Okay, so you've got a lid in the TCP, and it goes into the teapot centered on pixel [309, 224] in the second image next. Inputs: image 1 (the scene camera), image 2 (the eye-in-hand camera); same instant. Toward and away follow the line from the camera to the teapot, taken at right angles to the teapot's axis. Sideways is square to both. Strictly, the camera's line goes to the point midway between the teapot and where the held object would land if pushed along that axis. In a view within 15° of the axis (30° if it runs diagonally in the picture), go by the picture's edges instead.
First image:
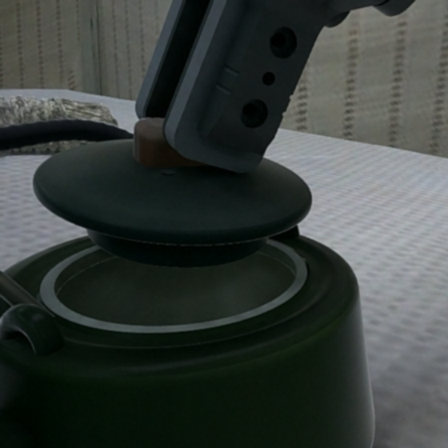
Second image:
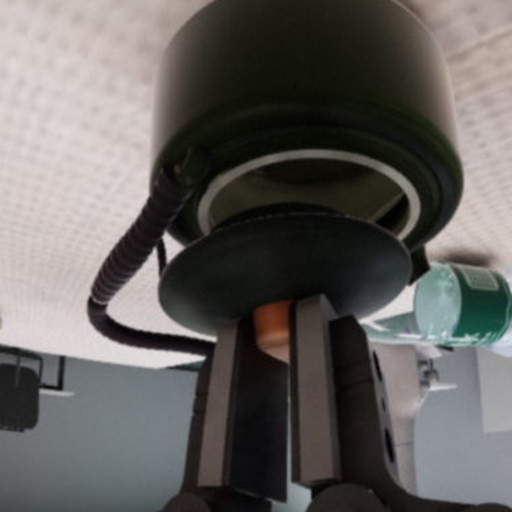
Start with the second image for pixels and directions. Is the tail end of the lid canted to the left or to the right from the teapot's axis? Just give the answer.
right

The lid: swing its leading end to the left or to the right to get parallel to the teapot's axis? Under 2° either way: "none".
right

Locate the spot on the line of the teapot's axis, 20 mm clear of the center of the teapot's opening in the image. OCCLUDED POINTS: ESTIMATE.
x=313, y=295

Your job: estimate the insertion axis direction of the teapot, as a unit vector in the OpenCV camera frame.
[-0.03, -0.96, 0.29]

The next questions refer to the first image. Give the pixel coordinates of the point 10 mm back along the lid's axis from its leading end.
x=184, y=190

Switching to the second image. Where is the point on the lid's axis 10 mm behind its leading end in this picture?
x=285, y=288

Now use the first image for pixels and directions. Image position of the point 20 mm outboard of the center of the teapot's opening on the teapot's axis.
x=180, y=191

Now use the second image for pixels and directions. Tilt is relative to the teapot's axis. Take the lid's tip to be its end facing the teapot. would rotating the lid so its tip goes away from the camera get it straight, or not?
no

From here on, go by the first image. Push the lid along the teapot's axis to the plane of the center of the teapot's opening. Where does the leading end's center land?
x=184, y=258

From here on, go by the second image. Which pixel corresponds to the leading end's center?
x=281, y=253

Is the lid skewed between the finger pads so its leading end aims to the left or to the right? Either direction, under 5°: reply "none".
none

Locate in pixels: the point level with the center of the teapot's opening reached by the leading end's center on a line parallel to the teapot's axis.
x=280, y=225

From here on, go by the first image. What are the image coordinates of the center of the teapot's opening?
x=184, y=270

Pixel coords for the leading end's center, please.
x=182, y=227
